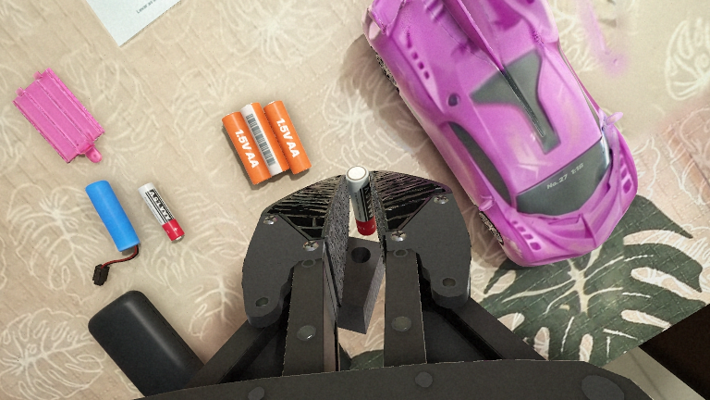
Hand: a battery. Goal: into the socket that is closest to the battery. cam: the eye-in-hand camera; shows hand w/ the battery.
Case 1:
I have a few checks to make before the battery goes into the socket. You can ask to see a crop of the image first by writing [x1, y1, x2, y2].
[310, 160, 430, 280]
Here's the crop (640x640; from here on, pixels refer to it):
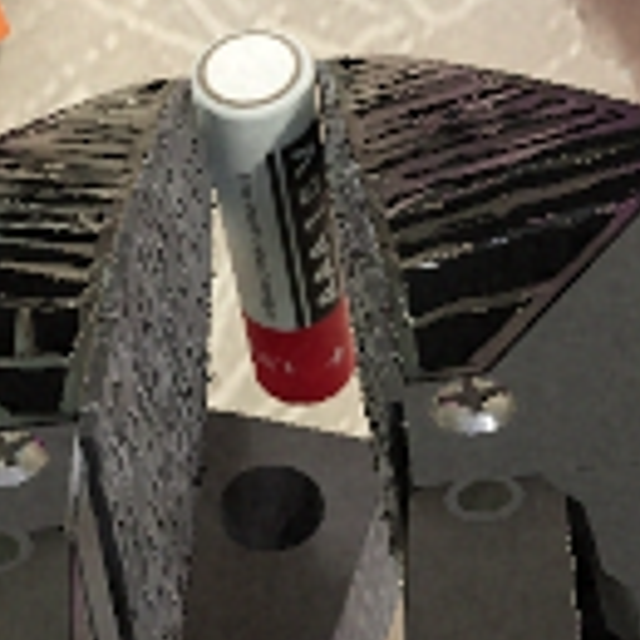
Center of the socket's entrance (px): (271, 507)
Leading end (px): (306, 372)
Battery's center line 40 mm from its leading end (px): (256, 102)
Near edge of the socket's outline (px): (274, 551)
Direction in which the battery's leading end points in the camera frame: [0.13, 0.63, 0.76]
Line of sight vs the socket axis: 37 degrees
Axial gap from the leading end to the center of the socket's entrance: 0.026 m
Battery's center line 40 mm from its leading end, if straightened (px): (285, 68)
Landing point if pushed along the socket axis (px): (317, 527)
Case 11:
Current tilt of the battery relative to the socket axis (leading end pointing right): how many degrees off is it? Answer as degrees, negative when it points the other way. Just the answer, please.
4
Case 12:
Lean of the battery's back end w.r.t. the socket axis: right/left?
Left
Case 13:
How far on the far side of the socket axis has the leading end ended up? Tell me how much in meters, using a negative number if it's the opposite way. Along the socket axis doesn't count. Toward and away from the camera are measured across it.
-0.003
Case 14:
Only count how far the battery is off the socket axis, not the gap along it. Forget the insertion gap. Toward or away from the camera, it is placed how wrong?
Too much toward the camera
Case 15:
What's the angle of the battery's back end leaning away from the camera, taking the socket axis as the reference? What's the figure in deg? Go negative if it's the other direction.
-5
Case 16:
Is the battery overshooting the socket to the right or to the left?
right
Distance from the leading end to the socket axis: 0.006 m
